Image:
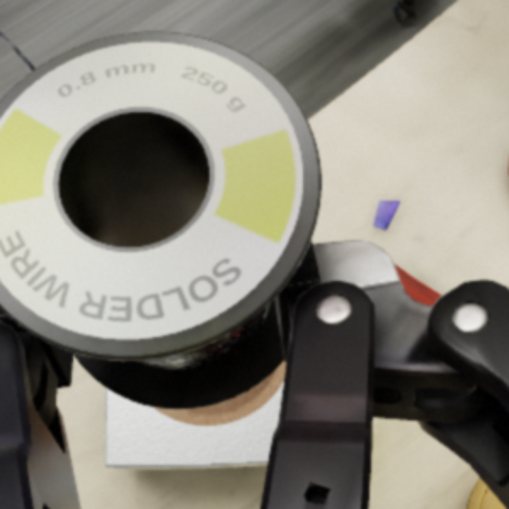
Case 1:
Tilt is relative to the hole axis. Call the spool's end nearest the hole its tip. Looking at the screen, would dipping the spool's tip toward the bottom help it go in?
No
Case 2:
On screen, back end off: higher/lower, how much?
Higher, 2°
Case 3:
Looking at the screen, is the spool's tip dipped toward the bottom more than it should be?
Yes
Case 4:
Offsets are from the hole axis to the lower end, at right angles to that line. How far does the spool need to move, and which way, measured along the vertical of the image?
12.3 mm toward the top
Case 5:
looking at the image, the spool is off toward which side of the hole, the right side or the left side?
the right side
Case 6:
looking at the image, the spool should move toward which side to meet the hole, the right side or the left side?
the left side
